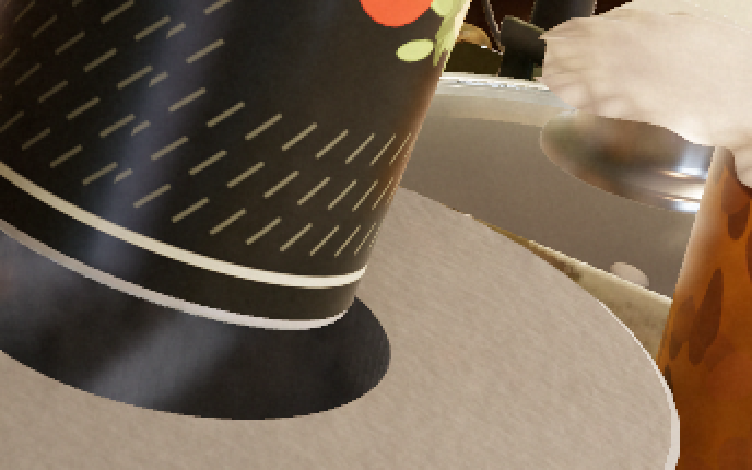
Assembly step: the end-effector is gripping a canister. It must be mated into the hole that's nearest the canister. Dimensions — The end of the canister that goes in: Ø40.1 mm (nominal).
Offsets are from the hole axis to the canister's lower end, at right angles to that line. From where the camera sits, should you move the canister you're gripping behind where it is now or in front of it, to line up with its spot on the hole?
In front
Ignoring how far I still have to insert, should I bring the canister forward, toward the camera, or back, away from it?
I should bring it forward.
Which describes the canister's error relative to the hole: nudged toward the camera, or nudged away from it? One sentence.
It's nudged away from the camera.
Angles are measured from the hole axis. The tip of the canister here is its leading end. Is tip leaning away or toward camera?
toward
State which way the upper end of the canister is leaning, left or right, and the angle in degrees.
Right, 9.1 degrees
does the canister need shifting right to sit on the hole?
yes
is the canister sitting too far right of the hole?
no
